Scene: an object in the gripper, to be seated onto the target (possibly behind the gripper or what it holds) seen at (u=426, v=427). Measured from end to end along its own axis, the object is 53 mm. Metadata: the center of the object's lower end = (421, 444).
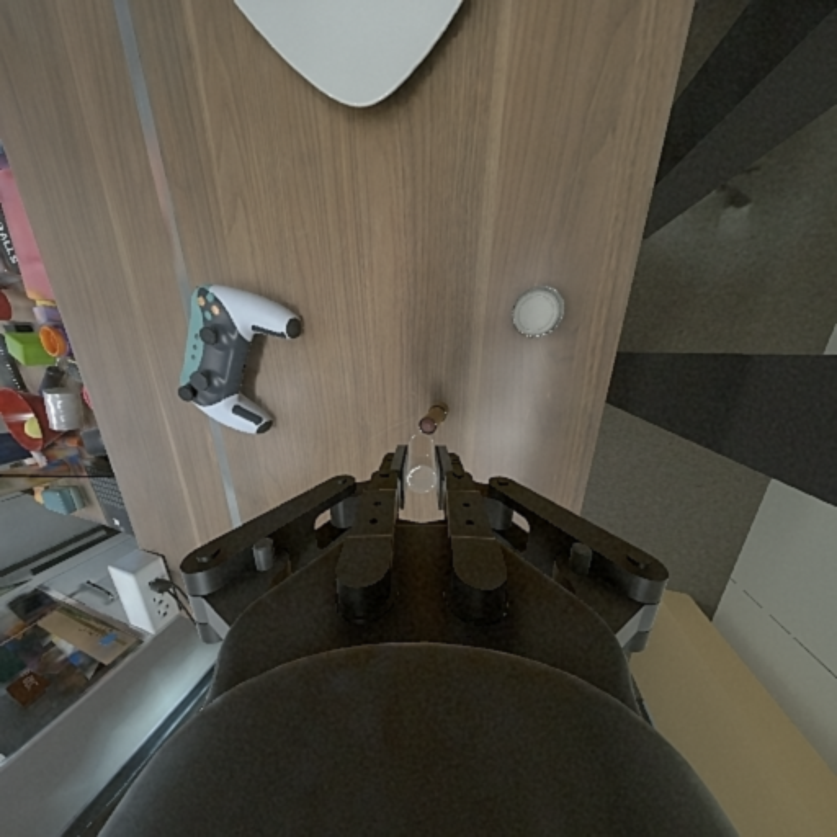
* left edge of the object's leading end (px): (409, 444)
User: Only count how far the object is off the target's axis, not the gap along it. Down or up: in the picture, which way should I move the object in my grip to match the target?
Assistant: up
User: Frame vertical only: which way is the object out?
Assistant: Toward the bottom
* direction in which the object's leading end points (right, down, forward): [0.01, -0.26, 0.96]
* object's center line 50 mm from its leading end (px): (421, 477)
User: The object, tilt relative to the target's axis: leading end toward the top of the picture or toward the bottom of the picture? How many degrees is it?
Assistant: 0 deg
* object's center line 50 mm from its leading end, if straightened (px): (398, 475)
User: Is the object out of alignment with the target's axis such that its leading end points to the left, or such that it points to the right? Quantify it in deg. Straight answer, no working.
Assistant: left, 15 deg
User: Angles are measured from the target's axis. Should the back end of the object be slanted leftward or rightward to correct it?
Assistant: It should be slanted leftward.
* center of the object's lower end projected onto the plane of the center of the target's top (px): (427, 436)
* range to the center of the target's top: 20.3 cm
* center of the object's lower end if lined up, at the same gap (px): (420, 434)
